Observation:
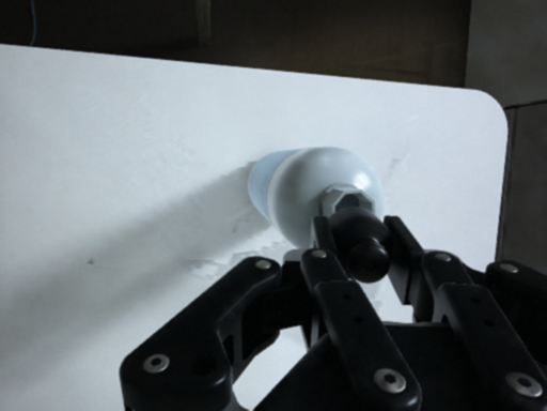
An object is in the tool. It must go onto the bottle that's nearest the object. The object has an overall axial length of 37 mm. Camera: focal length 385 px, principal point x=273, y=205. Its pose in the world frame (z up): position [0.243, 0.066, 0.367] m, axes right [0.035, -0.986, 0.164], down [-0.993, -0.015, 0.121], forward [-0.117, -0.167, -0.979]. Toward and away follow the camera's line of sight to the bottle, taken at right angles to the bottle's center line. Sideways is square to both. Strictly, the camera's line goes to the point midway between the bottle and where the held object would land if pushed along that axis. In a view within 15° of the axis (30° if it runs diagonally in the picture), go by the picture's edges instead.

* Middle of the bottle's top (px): x=353, y=212
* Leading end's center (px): x=351, y=235
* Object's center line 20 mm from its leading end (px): x=361, y=250
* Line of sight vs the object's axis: 21°
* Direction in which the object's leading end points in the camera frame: [0.02, -0.23, 0.97]
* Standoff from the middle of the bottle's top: 7.0 mm
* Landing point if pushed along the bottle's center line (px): x=346, y=232
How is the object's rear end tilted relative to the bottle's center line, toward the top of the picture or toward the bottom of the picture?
Down
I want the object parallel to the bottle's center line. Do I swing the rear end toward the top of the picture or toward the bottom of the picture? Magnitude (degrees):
10° up
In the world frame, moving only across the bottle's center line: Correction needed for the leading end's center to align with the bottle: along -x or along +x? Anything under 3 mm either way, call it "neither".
+x
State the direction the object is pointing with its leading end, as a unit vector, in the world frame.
[0.12, -0.17, -0.98]
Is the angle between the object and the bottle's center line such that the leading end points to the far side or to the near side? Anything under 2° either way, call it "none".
Far side
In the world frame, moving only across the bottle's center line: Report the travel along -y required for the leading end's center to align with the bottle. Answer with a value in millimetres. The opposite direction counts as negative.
3.1
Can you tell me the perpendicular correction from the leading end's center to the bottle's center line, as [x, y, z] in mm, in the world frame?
[9.4, -3.1, 0.0]
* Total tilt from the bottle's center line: 12°
